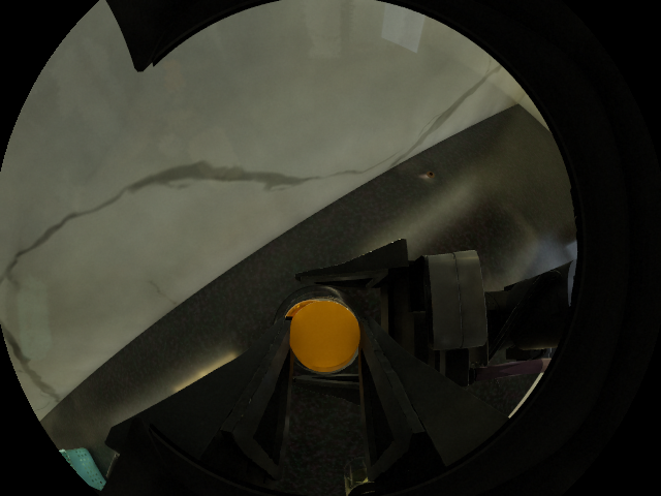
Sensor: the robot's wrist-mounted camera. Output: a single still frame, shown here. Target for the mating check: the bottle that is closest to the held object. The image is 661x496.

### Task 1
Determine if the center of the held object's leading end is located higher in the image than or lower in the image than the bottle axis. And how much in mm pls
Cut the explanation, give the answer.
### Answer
Lower, 5.1 mm

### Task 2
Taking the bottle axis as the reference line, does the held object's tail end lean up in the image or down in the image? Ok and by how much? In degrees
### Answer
Up, 14°

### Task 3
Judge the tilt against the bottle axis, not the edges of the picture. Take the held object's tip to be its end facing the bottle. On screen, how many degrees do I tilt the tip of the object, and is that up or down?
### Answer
14°, up
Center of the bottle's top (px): (309, 328)
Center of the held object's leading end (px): (324, 340)
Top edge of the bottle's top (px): (310, 302)
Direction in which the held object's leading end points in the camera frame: [-0.01, 0.58, 0.81]
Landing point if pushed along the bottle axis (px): (325, 339)
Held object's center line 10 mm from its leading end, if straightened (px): (323, 340)
